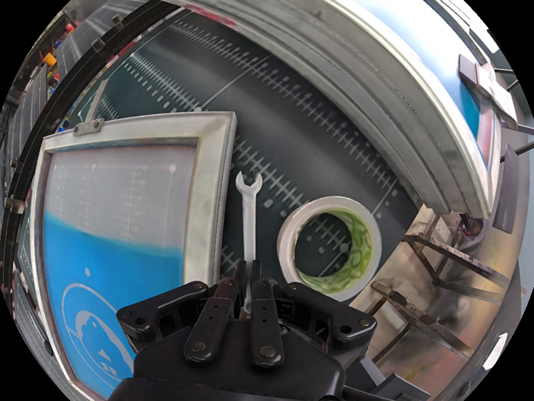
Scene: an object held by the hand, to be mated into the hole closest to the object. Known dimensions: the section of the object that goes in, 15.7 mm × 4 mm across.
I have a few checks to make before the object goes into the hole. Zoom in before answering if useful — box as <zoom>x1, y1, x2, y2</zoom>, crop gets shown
<zoom>220, 230, 320, 330</zoom>
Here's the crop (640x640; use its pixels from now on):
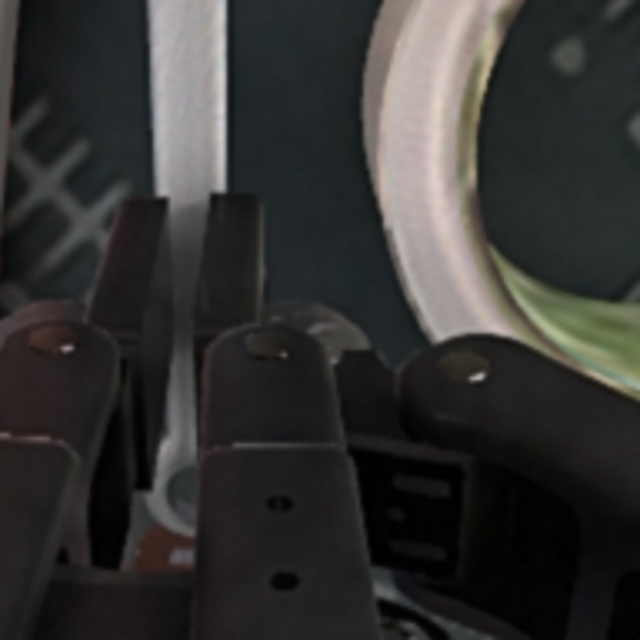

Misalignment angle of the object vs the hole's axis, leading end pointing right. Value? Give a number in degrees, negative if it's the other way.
0

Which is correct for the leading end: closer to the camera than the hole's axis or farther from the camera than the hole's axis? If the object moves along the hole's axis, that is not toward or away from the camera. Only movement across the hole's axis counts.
Closer

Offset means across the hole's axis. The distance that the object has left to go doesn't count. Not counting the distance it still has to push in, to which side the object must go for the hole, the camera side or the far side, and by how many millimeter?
To the far side, 10.6 mm.

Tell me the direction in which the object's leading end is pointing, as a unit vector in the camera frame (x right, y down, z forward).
[0.00, 1.00, 0.07]

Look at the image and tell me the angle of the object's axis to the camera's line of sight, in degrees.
53

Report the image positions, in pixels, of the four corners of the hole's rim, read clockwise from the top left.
(178, 549), (282, 551), (282, 564), (175, 563)

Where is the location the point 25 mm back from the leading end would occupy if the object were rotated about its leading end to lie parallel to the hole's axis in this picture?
(195, 376)

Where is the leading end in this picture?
(200, 529)

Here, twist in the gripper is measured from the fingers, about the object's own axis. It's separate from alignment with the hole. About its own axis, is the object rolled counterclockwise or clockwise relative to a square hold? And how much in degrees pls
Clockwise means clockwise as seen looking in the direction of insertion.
2 degrees counterclockwise

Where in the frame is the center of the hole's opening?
(229, 557)

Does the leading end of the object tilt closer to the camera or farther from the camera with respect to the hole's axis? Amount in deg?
10 degrees farther

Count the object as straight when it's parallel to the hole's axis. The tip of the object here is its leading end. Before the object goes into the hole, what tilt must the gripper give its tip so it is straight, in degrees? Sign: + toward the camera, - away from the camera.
+10°

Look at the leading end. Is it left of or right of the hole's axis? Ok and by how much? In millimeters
4.3 mm left

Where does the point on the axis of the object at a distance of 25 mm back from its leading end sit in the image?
(195, 390)
